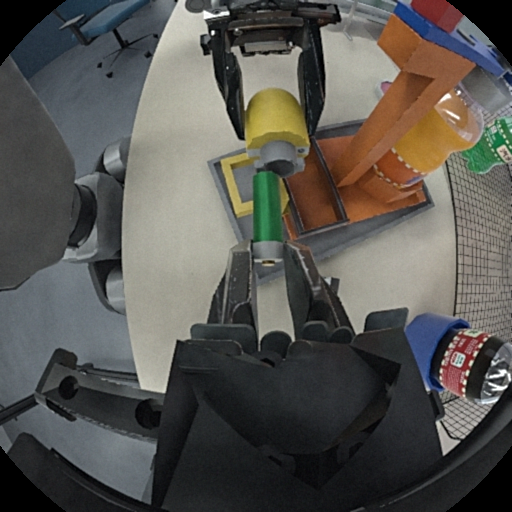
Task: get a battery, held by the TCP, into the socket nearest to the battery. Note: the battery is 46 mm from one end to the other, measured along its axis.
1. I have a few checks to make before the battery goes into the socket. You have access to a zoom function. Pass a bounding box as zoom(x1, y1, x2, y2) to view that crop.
zoom(210, 140, 340, 270)
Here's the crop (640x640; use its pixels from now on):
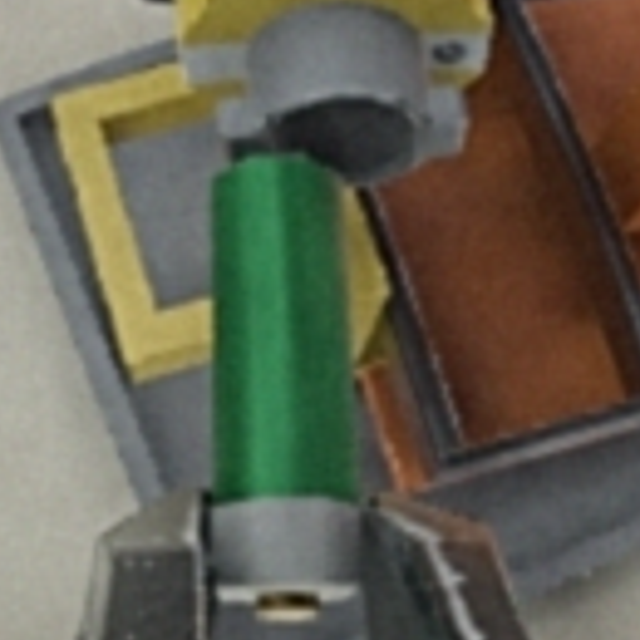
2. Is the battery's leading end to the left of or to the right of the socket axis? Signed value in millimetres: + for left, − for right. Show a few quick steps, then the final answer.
Leading end at (275, 184), socket at (343, 144)
Gap along the axis ≈ 3.0 mm
Pushed straight in, it lands at (273, 160)
Its miss has a component of 70.6 px left
Scale that way ≈ 9.36 px/mm
Offset = 70.6 / 9.36 = 7.5 mm
Answer: 7.5
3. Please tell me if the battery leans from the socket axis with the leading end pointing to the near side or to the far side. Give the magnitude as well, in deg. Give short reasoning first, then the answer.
Leading end at (275, 184)
30 mm back along its center line: (283, 453)
If it were straight, that would be at (289, 452)
The difference has a component of 1.5 px to the far side
At about 2.72 px/mm, that's 1.5 / 2.72 = 0.6 mm
Its rear end leans asin(0.6 / 30) = 1° that way, so its leading end points to the near side
Answer: 1° to the near side
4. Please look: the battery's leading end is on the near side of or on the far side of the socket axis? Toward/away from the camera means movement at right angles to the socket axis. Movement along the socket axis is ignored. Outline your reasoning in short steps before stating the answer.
Leading end at (275, 184), socket at (343, 144)
Gap along the axis ≈ 3.0 mm
Pushed straight in, it lands at (273, 160)
Its miss has a component of 11.8 px to the far side
Scale that way ≈ 4.74 px/mm
Offset = 11.8 / 4.74 = 2.5 mm
Answer: Far side
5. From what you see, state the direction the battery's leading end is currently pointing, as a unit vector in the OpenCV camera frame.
[-0.02, -0.99, 0.14]
